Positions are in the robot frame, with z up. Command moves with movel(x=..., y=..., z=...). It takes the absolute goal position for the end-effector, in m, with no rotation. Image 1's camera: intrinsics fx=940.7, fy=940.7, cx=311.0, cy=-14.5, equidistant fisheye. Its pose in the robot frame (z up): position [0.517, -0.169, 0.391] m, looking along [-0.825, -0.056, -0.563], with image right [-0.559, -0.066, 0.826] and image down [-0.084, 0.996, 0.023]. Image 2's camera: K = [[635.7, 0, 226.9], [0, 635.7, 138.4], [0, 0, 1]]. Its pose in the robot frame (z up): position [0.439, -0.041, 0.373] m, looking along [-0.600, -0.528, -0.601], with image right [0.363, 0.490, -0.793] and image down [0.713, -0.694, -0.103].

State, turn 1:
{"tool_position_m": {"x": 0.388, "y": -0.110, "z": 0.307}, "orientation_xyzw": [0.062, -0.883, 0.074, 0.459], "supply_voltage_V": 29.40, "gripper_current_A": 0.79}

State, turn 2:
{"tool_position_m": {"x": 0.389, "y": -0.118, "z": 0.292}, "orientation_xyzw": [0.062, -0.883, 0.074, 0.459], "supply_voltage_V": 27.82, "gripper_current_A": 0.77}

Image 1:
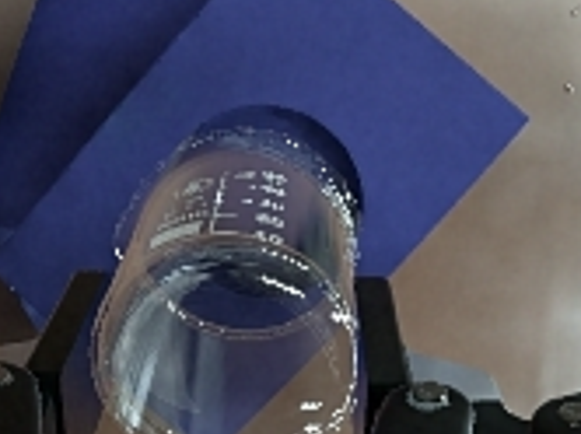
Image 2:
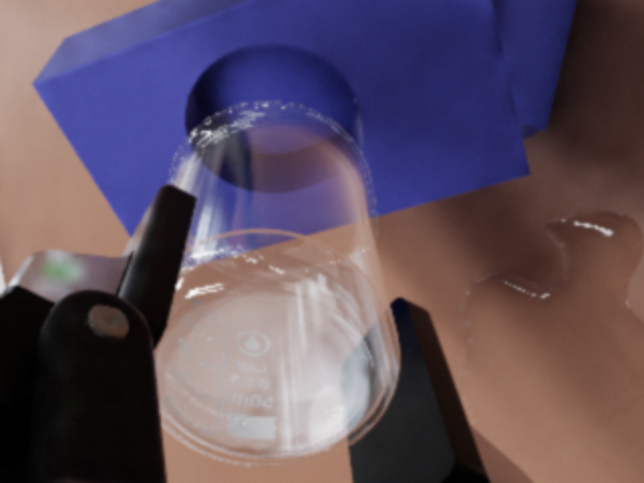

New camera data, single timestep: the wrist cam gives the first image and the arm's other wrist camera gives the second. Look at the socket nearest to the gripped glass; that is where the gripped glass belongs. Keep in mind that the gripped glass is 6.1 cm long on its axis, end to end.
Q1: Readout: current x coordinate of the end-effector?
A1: 0.389
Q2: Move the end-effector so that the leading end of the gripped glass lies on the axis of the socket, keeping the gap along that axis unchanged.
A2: movel(x=0.389, y=-0.118, z=0.292)
